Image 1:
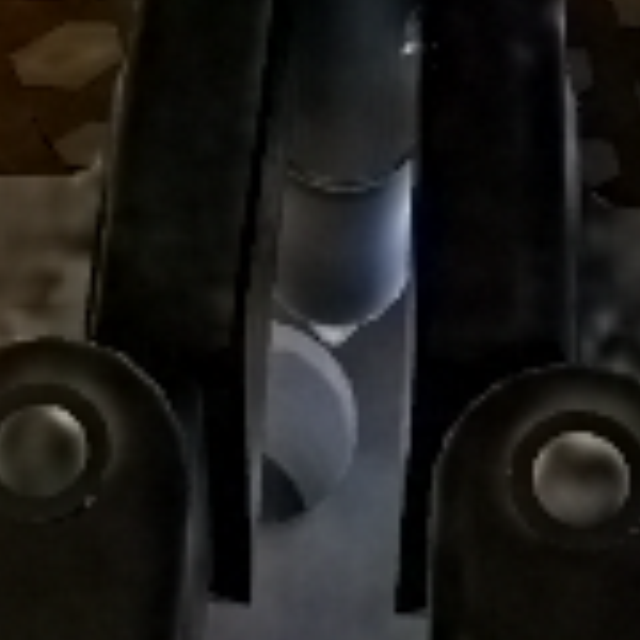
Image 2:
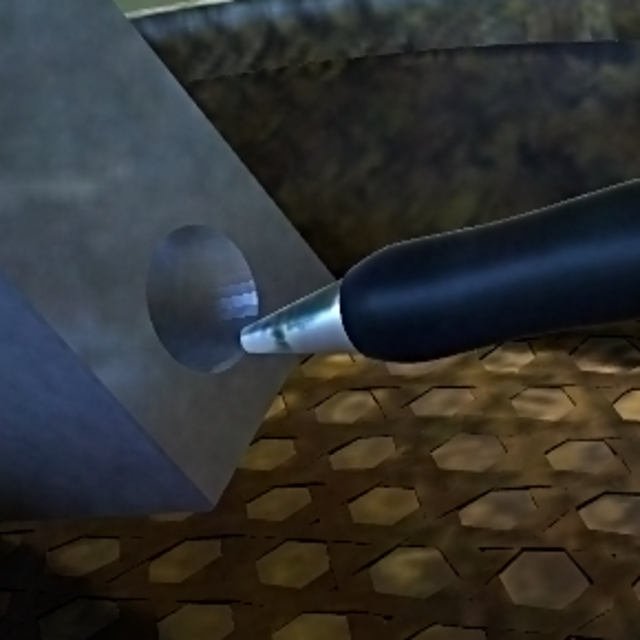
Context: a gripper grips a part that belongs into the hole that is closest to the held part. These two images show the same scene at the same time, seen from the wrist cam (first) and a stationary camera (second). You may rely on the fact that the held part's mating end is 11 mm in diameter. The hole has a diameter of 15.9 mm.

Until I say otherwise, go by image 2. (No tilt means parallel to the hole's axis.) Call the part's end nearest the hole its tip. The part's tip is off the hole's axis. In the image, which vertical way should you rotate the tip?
Up
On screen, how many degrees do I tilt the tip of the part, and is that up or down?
2.4°, up
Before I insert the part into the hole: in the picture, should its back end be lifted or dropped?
Dropped
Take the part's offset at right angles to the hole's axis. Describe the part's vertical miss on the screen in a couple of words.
Too far down
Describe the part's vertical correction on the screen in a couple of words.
Move it up
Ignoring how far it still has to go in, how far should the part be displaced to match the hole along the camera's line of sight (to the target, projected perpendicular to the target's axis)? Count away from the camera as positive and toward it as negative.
+4.2 mm
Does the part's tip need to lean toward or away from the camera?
It needs to lean away from the camera.
